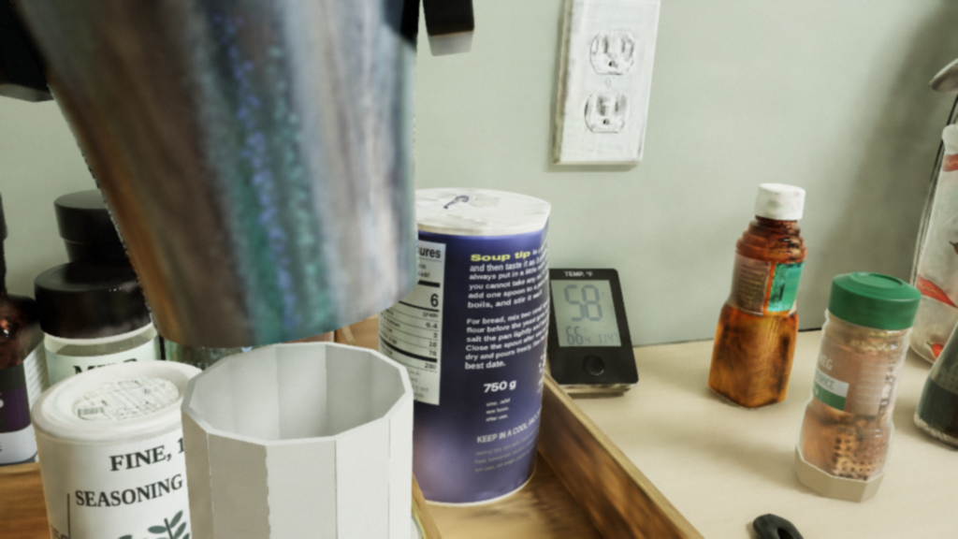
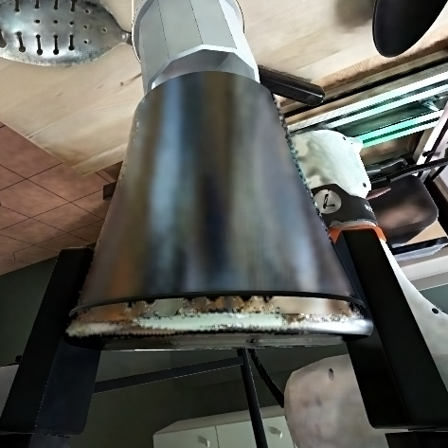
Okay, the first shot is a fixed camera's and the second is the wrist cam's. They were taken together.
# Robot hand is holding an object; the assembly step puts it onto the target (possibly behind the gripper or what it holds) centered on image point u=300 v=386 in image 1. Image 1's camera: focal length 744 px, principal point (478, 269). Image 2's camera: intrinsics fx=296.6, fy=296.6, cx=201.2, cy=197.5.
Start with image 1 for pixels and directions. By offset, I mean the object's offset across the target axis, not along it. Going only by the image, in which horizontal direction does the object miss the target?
Leftward
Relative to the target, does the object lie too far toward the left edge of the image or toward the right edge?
It lies too far toward the left edge.
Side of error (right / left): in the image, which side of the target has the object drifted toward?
Left
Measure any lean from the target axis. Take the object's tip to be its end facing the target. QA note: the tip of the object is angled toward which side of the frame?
Right
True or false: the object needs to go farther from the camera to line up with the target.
False
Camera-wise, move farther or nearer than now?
Nearer
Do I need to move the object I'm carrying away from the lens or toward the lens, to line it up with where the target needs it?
I need to move it toward the lens.
